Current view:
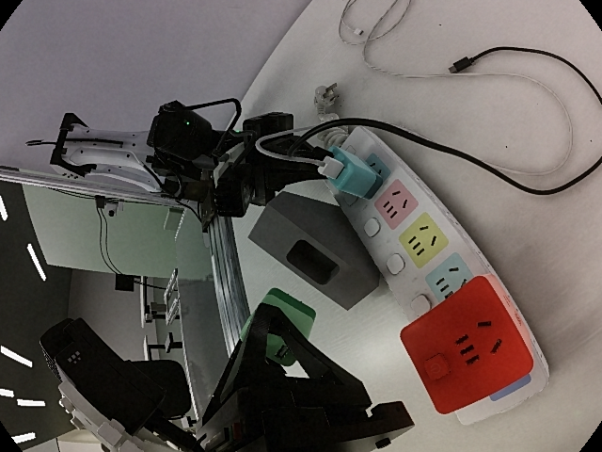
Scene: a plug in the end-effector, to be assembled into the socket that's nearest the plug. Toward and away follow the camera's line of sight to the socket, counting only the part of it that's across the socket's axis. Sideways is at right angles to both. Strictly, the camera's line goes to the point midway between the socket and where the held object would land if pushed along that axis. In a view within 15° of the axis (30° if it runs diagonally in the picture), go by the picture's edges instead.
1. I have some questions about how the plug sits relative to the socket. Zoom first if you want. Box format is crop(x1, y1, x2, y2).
crop(220, 200, 400, 380)
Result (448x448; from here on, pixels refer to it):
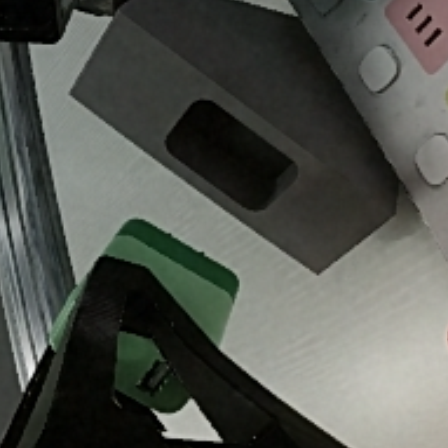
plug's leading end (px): (183, 248)
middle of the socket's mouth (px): (230, 158)
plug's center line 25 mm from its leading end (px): (163, 286)
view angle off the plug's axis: 33 degrees
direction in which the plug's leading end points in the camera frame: [0.22, -0.21, 0.95]
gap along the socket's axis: 27.8 mm
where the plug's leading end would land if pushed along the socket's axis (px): (209, 198)
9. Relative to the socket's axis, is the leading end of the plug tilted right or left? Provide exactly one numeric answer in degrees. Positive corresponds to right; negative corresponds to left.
0
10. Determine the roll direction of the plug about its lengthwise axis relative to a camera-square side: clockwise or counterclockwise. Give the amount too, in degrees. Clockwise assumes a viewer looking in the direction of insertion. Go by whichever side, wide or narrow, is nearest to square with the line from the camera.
5 degrees clockwise
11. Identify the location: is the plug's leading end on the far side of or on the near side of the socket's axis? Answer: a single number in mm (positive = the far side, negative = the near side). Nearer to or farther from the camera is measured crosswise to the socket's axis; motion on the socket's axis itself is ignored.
+21.9
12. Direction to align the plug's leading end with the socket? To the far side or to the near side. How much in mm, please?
21.9 mm to the near side
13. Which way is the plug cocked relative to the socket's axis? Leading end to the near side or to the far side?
far side
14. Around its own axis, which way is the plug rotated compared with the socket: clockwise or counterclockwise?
counterclockwise
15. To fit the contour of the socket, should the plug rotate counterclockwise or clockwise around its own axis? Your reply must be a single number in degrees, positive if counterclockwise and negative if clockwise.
-8
